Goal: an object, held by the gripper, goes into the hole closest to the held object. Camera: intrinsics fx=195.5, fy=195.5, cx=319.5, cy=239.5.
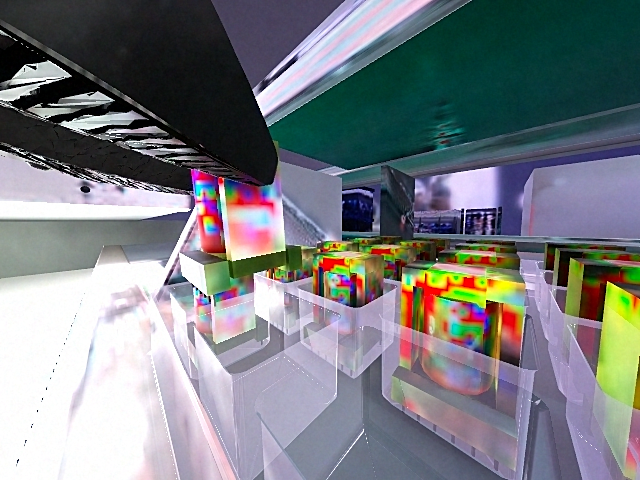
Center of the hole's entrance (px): (266, 316)
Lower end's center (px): (244, 283)
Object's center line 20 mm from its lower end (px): (239, 234)
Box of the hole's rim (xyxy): [188, 290, 344, 378]
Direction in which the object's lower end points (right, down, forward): [0.04, 0.99, 0.13]
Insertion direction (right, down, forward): [0.01, 1.00, 0.08]

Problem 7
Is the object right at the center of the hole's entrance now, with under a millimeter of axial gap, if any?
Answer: No
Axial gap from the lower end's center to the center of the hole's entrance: 10.2 mm
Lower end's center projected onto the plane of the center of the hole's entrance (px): (245, 307)

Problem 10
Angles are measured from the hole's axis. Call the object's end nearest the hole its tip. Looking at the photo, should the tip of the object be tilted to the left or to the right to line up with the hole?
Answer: To the left.

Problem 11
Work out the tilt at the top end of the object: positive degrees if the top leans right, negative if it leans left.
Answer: -2.8°

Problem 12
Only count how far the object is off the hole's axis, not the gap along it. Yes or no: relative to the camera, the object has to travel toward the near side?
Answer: Yes

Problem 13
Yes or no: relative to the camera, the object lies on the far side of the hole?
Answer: Yes

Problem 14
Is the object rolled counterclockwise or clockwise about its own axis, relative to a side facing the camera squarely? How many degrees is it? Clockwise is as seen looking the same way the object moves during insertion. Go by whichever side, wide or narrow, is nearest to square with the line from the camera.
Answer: Counterclockwise, 22.9 deg

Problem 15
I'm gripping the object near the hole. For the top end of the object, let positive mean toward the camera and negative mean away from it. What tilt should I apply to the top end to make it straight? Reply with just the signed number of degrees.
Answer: -2.1

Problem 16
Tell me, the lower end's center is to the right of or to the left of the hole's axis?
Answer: Left
